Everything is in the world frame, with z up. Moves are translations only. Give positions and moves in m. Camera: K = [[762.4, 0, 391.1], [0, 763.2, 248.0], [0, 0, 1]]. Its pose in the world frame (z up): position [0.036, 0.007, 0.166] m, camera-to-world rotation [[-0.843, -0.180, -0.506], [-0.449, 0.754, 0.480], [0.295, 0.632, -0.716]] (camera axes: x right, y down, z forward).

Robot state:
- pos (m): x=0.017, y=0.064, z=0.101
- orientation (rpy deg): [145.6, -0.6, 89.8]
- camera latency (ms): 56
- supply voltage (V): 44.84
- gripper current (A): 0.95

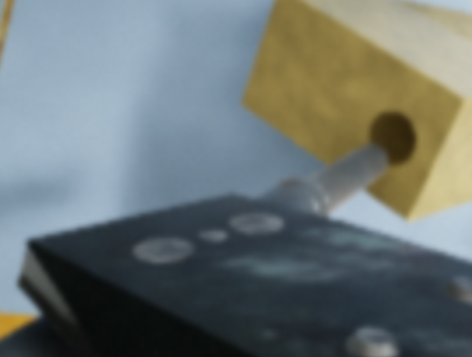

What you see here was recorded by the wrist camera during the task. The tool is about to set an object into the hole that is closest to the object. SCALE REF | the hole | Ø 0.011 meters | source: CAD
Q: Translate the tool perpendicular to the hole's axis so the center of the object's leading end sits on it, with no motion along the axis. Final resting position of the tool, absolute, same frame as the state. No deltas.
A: x=0.018, y=0.062, z=0.099
